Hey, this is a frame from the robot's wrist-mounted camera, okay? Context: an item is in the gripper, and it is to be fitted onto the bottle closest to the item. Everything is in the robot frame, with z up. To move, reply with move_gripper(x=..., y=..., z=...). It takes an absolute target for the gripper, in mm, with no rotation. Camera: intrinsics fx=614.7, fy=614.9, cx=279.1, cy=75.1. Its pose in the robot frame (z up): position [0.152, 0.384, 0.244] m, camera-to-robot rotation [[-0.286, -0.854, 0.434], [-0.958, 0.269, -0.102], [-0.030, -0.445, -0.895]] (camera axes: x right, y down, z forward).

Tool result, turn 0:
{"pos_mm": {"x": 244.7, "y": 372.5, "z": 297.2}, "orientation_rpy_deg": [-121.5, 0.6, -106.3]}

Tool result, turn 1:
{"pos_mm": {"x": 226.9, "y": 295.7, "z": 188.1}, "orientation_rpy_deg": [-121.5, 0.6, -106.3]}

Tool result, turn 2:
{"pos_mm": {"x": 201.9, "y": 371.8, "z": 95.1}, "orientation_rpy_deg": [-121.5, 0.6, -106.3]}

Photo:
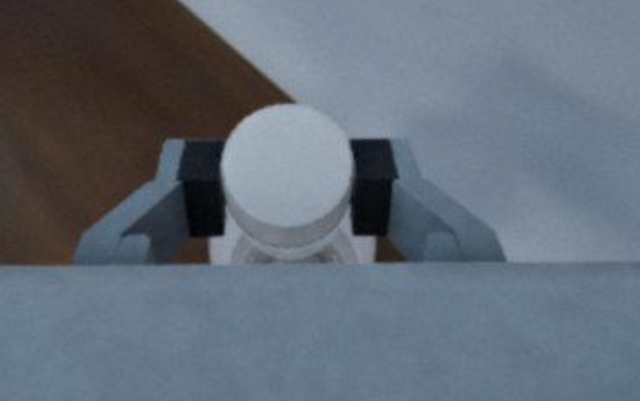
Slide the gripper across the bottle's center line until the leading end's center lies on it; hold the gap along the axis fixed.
move_gripper(x=206.1, y=370.5, z=95.1)
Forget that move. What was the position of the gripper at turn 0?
{"x": 244.7, "y": 372.5, "z": 297.2}
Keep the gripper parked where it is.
move_gripper(x=201.9, y=371.8, z=95.1)
